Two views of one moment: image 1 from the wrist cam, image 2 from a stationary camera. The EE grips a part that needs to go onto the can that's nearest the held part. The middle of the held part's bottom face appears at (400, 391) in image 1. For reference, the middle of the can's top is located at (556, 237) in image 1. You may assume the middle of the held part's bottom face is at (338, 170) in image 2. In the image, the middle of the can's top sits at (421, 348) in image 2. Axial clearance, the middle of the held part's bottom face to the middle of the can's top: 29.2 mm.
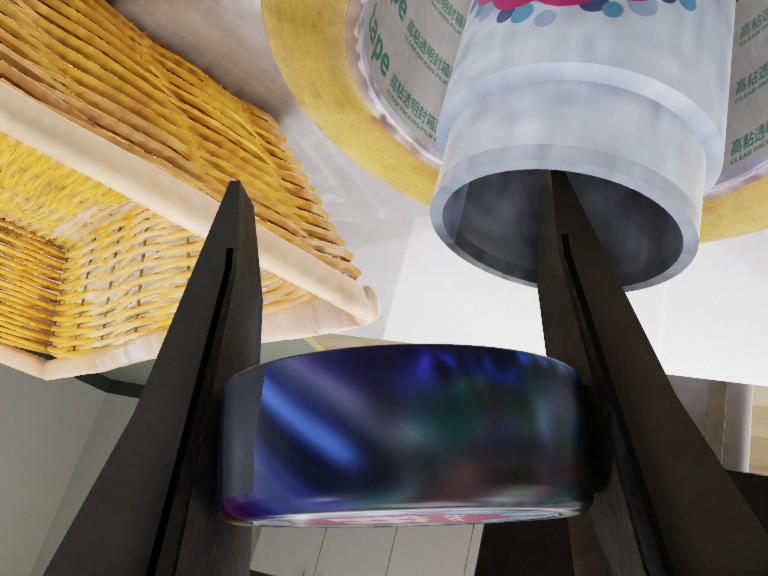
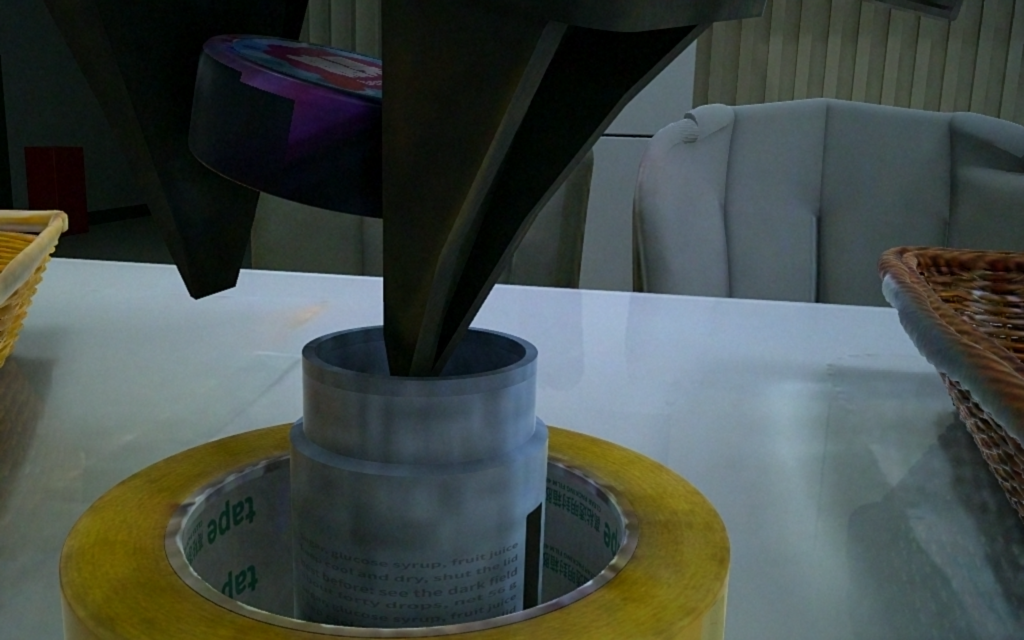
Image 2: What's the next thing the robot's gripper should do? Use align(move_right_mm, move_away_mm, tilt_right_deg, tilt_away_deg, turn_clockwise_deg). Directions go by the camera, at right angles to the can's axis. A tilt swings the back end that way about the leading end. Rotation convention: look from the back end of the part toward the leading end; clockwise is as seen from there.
align(14.1, -10.2, -11, 11, 0)

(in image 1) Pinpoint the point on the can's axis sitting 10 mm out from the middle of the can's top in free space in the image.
(546, 295)

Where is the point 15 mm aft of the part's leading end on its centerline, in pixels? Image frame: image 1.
(404, 502)

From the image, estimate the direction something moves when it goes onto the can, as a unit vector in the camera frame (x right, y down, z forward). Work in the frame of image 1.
[0.25, -0.89, 0.37]

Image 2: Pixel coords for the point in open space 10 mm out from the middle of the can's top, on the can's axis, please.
(421, 291)

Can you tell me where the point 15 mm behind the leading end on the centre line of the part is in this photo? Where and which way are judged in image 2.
(354, 84)

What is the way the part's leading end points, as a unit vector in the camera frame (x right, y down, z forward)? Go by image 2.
[-0.25, 0.90, 0.36]

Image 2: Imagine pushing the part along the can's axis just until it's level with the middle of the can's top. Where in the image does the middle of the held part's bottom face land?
(339, 335)

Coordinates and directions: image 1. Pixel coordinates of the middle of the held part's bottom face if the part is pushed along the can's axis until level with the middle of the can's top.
(445, 215)

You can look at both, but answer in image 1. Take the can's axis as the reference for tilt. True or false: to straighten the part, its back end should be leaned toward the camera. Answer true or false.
true

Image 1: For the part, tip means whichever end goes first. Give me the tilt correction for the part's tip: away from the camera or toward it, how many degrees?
Away from the camera, 3°

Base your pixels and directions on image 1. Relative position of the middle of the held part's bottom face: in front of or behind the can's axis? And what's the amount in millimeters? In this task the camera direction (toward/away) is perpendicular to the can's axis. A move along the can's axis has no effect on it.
0.0 mm

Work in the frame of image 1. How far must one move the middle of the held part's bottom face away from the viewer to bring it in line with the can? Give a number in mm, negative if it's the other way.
0.0
